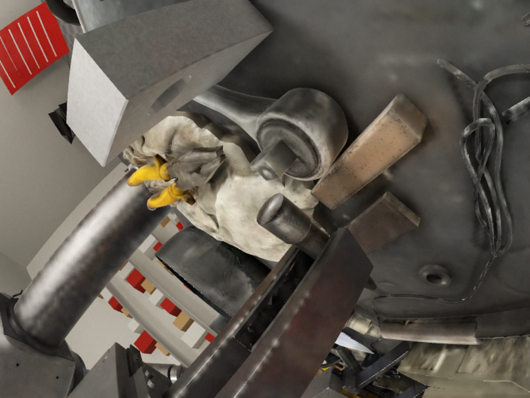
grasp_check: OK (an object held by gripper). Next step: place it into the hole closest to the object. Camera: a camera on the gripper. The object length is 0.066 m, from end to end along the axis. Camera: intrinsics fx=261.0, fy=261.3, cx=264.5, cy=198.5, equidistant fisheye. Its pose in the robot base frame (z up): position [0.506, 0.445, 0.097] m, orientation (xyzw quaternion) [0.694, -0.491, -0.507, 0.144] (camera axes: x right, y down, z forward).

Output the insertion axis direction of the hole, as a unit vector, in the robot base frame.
[0.64, 0.77, 0.00]
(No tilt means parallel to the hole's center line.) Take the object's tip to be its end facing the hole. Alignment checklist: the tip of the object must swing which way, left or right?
right
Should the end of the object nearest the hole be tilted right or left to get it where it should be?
right
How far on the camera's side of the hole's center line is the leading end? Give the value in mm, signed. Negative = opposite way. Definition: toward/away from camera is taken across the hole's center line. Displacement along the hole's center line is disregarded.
+3.5
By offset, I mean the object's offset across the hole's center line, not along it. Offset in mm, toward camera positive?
3.5 mm
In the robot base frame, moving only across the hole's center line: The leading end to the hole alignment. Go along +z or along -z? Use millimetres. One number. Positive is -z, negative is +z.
+1.7
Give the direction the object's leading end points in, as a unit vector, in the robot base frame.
[0.60, 0.78, 0.18]
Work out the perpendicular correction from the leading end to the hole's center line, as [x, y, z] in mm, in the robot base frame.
[-2.4, 2.0, -1.7]
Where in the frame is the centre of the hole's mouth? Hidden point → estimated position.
(169, 95)
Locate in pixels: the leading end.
(269, 208)
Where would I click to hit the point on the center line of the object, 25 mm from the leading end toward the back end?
(317, 245)
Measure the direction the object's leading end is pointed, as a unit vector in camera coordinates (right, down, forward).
[-0.74, -0.57, -0.35]
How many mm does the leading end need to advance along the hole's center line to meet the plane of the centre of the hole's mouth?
49.6 mm
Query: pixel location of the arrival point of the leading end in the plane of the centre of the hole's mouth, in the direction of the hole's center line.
(167, 94)
